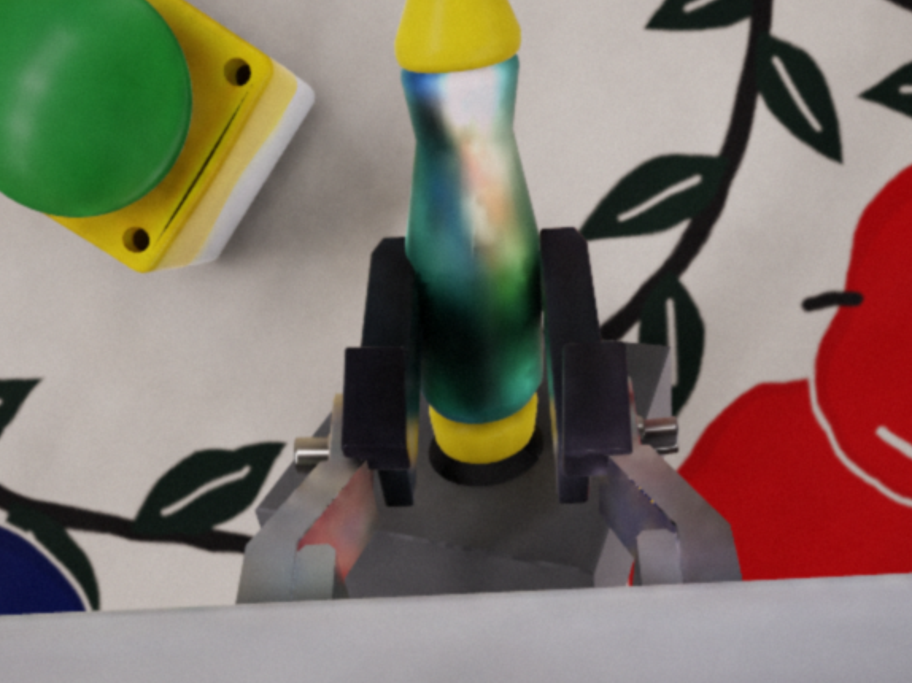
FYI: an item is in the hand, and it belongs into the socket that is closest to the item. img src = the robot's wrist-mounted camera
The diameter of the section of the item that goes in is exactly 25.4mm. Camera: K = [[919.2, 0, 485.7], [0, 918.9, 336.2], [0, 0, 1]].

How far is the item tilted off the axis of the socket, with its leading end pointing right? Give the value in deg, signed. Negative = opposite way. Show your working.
Leading end at [485, 437]
50 mm back along its center line: [460, 241]
If it were straight, that would be at [457, 247]
The difference has a component of 3.2 px right
At about 4.87 px/mm, that's 3.2 / 4.87 = 0.7 mm
Its tail end leans asin(0.7 / 50) = 1° that way, so its leading end points left
Answer: -1
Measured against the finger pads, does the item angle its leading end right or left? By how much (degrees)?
2 degrees right
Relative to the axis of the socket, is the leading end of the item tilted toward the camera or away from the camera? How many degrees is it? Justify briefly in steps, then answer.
If it were straight, the item would be seen about 51° from end-on
It's seen about 54° from end-on
Its tail end leans 54 - 51 = 3° away from the camera, so its leading end points toward the camera
Answer: 3 degrees toward
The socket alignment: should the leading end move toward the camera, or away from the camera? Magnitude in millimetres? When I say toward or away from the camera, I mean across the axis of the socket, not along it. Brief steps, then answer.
Leading end at [485, 437], socket at [486, 445]
Gap along the axis ≈ 4.0 mm
Pushed straight in, it lands at [487, 450]
Its miss has a component of 4.9 px toward the camera
Scale that way ≈ 2.71 px/mm
Offset = 4.9 / 2.71 = 1.8 mm
Answer: 1.8 mm away
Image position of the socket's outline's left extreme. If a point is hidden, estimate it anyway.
[426, 454]
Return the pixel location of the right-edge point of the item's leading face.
[534, 430]
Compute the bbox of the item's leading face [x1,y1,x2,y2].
[438, 409, 533, 468]
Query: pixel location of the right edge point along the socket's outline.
[545, 437]
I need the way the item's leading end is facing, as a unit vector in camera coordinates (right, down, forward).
[0.11, 0.86, 0.49]
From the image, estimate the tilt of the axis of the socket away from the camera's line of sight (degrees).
51
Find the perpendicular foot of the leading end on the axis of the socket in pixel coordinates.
[484, 432]
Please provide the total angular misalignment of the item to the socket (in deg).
3
